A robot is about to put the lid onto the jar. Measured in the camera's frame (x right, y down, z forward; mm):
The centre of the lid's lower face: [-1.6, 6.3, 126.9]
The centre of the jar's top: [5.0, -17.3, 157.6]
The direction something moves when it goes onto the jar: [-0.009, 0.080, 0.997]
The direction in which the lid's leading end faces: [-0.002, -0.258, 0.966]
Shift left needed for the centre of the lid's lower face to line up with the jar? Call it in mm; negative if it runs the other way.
-6.9
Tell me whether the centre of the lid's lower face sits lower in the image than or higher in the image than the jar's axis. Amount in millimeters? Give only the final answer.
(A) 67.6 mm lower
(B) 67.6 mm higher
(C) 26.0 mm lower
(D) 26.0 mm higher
C
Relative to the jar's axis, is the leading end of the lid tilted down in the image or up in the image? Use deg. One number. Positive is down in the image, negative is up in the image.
-20
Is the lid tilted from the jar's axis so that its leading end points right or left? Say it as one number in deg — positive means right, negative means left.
0
